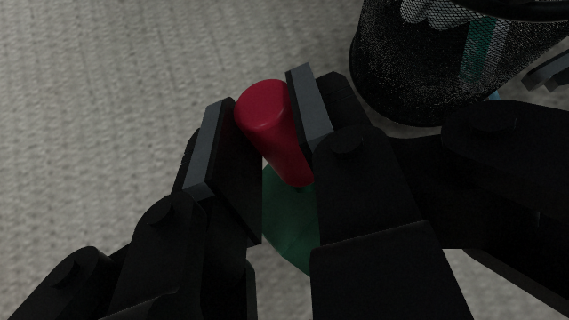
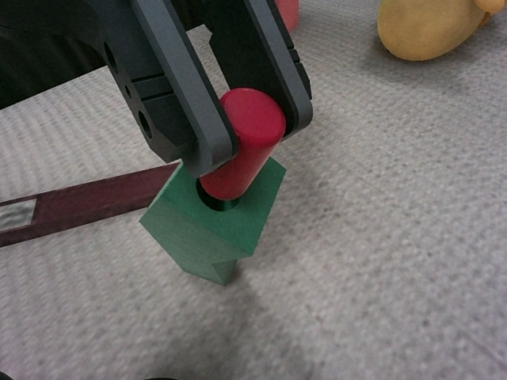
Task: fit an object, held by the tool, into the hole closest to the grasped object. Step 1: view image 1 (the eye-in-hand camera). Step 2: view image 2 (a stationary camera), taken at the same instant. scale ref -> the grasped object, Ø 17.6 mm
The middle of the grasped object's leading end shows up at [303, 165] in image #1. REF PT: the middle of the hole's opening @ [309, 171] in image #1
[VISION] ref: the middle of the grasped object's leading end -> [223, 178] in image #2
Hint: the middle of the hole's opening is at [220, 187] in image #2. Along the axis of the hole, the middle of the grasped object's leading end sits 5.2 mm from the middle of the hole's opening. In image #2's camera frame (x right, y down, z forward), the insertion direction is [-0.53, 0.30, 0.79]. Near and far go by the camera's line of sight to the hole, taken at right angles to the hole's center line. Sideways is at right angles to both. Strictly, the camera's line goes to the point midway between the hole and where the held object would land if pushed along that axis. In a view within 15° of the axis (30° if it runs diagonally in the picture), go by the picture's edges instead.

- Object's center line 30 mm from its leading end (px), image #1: [267, 112]
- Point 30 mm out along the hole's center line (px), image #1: [260, 115]
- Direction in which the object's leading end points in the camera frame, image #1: [0.38, 0.51, 0.78]
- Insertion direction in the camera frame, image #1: [0.55, 0.59, 0.60]
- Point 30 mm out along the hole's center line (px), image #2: [266, 153]
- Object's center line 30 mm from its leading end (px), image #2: [248, 125]
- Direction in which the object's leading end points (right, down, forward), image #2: [-0.31, 0.41, 0.86]
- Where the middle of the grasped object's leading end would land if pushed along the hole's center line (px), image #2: [217, 183]
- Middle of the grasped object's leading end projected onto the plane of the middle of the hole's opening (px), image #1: [311, 174]

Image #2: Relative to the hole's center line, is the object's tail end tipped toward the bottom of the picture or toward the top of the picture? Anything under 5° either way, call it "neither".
Up

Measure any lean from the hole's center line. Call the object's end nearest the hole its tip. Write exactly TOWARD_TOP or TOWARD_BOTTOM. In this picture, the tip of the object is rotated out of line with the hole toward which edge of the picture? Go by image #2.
TOWARD_BOTTOM

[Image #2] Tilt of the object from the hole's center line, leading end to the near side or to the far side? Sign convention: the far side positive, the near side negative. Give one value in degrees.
7.0

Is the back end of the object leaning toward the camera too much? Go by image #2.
Yes
